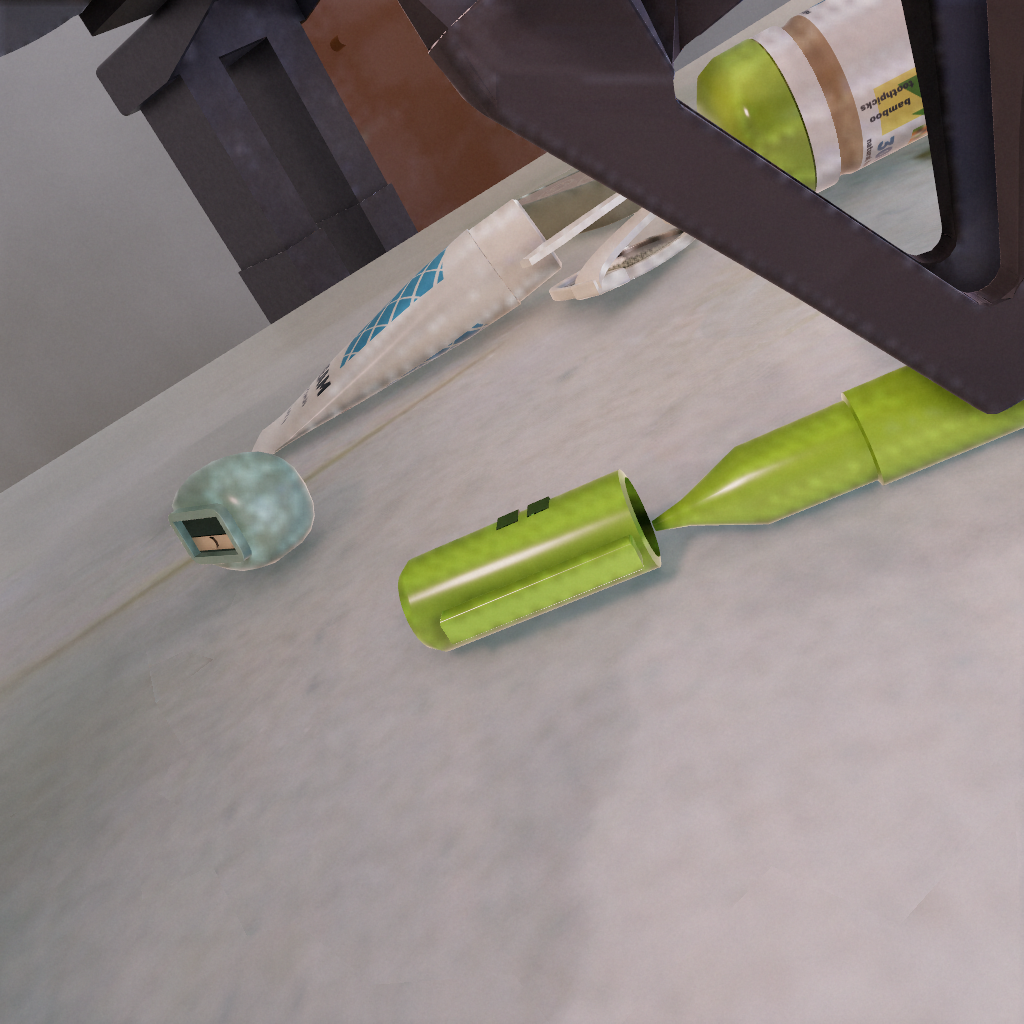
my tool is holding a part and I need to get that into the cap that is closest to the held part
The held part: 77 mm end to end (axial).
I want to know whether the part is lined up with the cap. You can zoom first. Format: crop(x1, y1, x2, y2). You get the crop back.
crop(540, 400, 820, 680)
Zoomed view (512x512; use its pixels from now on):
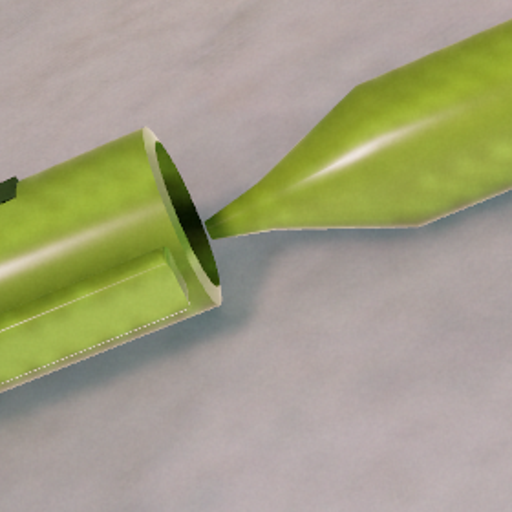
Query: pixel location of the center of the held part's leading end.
(208, 230)
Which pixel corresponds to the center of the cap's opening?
(187, 213)
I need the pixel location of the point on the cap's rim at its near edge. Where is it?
(176, 217)
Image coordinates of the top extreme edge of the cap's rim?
(156, 140)
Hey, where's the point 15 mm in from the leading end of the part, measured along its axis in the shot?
(387, 156)
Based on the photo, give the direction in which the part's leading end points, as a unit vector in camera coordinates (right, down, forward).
[-0.89, 0.39, 0.25]
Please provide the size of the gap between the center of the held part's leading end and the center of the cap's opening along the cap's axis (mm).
1
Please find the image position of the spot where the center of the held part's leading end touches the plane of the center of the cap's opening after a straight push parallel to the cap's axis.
(197, 235)
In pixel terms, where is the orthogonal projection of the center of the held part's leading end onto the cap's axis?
(198, 209)
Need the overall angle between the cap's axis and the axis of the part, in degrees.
0
